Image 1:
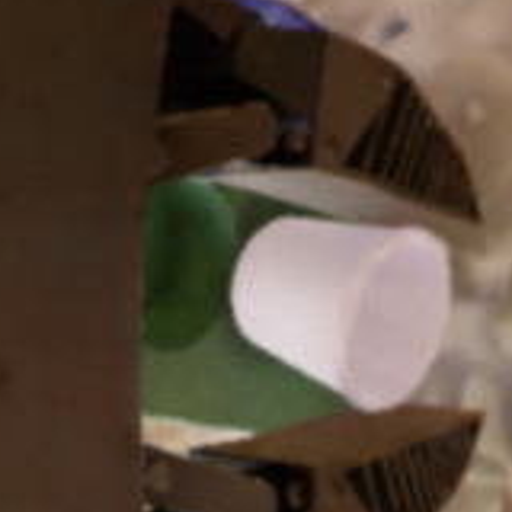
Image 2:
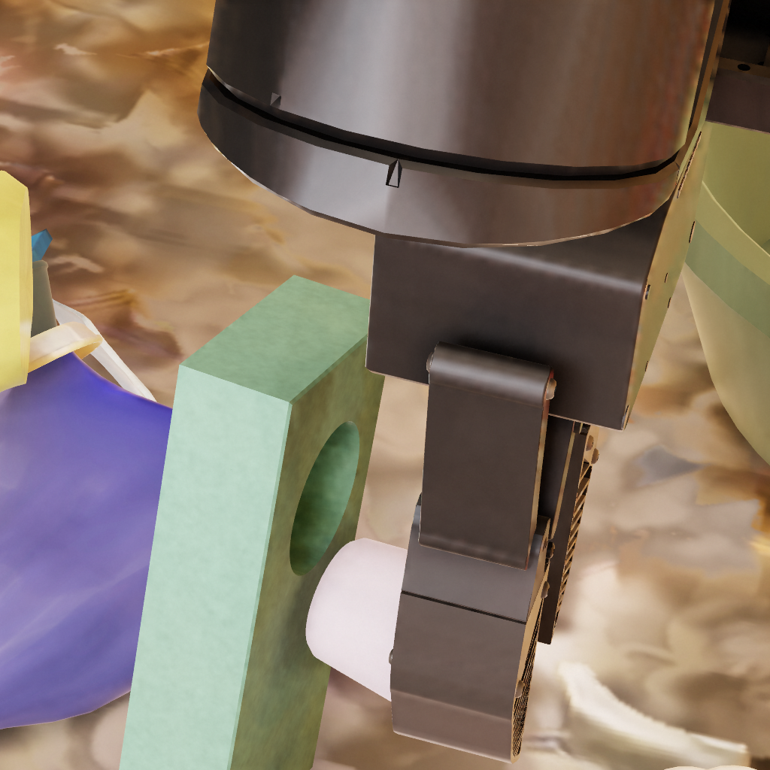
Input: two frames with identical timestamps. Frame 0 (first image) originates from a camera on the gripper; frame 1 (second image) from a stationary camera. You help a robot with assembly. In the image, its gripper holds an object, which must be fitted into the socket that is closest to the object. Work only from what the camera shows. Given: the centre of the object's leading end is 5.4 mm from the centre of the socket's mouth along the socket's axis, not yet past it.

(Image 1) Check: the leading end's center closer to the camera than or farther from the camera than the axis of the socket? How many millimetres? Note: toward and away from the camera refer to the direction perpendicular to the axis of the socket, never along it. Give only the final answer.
farther, 26.2 mm
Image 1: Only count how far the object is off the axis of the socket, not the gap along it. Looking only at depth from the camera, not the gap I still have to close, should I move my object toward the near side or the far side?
Toward the near side.
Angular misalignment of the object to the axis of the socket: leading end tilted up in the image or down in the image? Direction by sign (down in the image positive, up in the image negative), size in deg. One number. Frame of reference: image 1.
-5
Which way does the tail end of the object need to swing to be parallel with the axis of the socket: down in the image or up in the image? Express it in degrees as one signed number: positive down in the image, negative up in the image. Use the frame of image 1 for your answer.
-5
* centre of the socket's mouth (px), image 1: (179, 264)
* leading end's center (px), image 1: (272, 279)
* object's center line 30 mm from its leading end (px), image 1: (372, 313)
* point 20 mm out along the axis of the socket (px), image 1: (244, 278)
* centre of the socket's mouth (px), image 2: (325, 498)
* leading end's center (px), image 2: (335, 595)
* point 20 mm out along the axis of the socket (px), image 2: (404, 526)
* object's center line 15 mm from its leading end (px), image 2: (390, 618)
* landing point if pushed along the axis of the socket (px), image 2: (314, 587)
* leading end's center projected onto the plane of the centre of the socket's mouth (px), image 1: (256, 276)
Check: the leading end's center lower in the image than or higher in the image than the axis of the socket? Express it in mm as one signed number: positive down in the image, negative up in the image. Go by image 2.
20.3
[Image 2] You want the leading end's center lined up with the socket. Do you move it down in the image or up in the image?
up
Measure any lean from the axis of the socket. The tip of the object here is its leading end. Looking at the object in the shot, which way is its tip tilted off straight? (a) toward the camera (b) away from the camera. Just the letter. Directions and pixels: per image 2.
b
